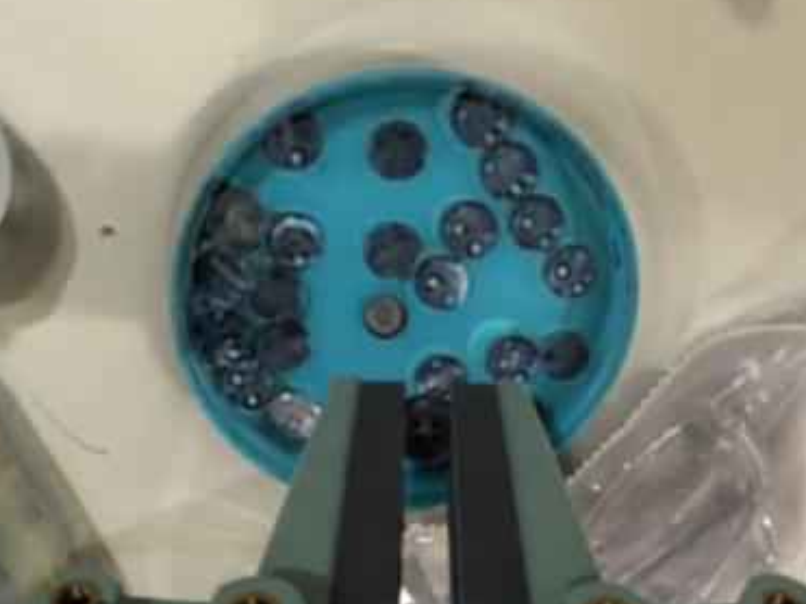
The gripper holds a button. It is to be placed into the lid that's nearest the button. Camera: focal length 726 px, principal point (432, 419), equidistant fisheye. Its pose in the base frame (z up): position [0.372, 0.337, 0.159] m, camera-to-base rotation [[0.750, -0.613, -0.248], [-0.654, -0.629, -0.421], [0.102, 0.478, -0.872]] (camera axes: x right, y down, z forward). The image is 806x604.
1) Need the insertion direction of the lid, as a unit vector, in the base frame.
[0.00, 0.00, -1.00]

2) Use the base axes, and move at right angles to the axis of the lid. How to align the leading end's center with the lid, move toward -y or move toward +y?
+y

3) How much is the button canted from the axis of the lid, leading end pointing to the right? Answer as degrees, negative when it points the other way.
+6.5

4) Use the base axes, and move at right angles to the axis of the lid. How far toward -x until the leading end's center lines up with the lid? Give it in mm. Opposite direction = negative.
-4.0

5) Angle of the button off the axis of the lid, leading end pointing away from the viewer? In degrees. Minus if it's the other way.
-4.5

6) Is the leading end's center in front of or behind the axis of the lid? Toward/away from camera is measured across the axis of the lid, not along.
Behind

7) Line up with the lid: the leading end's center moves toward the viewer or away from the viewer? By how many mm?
6.6 mm toward

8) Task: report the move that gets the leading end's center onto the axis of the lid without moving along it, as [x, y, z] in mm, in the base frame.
[4.0, 5.3, 0.0]
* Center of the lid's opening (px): (408, 314)
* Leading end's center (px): (427, 423)
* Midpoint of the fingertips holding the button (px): (427, 442)
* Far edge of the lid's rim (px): (446, 502)
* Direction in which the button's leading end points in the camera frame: [0.00, -0.56, 0.83]
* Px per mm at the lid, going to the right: 4.8
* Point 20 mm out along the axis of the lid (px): (416, 351)
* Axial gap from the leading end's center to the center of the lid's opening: 35.4 mm
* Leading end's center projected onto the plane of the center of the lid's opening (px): (411, 343)
